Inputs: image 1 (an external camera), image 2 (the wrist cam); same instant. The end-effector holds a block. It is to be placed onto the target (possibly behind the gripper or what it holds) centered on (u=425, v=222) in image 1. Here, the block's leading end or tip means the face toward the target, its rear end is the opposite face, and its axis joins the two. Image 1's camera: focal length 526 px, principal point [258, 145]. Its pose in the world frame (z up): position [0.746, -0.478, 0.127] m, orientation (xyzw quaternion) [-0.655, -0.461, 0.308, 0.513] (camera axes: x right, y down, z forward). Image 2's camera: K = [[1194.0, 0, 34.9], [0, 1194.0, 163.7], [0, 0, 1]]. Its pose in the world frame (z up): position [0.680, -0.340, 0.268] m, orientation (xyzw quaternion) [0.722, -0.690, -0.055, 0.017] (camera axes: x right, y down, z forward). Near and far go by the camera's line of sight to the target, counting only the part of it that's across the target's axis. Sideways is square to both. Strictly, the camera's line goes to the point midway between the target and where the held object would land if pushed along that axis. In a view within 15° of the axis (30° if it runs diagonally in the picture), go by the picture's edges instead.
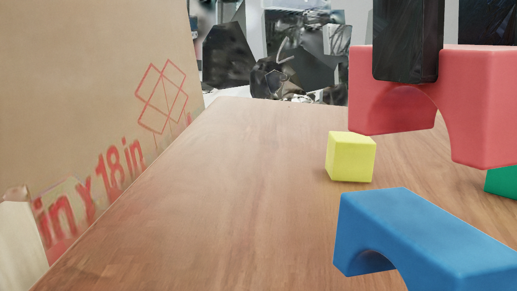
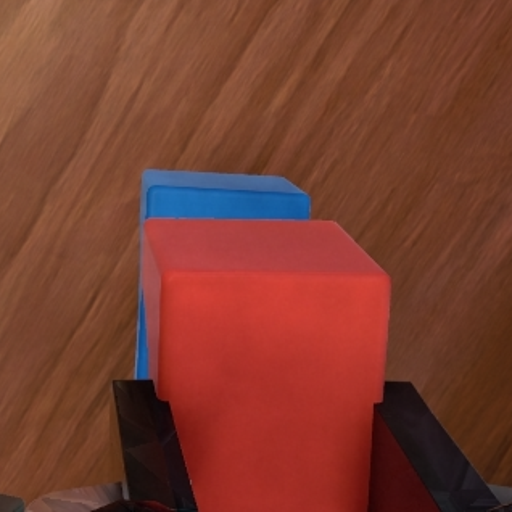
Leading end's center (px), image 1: [440, 143]
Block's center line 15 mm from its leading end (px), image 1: [443, 94]
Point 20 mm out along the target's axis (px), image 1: [436, 163]
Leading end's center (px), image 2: [231, 404]
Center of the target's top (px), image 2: [219, 358]
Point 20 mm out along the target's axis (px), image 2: [231, 391]
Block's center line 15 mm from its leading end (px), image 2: [247, 446]
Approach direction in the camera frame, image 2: [0.06, -0.10, 0.99]
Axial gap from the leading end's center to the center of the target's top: 26 mm
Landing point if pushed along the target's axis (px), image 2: [215, 360]
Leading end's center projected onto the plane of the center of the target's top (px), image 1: [426, 221]
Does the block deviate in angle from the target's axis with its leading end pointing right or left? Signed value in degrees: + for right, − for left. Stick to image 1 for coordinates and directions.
+6
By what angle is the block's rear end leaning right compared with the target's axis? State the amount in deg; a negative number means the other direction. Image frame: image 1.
-6
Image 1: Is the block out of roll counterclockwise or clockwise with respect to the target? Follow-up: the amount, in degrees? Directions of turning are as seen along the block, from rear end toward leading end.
2° counterclockwise
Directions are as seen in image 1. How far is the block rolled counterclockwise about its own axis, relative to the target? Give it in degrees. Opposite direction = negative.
+2
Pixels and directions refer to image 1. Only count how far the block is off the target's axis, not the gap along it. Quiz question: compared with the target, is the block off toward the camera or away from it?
Away from it
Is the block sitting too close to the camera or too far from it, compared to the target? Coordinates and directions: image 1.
Too far
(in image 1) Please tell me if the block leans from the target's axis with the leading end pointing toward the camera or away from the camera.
Toward
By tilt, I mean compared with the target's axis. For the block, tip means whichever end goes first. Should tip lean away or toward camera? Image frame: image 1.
away
